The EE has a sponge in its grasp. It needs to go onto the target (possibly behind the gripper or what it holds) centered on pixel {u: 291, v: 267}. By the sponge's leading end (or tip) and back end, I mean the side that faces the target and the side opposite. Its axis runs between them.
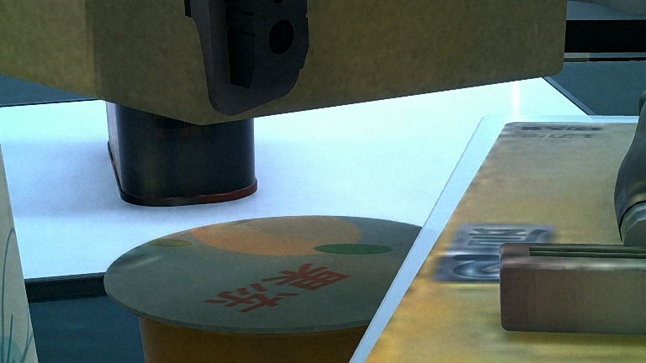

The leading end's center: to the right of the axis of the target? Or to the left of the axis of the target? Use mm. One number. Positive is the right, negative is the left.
-2
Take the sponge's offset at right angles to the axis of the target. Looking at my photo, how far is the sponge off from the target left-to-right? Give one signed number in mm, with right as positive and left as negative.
-2 mm
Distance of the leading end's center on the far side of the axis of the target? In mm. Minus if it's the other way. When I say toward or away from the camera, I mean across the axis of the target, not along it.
-1
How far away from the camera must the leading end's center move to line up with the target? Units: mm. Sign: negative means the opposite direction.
1
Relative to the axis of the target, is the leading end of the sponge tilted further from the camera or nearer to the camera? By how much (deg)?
3 deg nearer
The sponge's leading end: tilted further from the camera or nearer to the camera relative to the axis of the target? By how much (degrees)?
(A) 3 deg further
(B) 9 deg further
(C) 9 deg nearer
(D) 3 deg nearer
D
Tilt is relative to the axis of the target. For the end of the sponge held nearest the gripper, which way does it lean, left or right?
right
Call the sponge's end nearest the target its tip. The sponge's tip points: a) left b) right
a
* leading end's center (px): (273, 73)
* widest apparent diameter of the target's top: 377 px
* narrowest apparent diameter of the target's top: 112 px
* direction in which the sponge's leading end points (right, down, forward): [-0.06, 0.97, 0.21]
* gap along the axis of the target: 44 mm
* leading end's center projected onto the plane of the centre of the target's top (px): (282, 269)
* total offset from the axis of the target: 2 mm
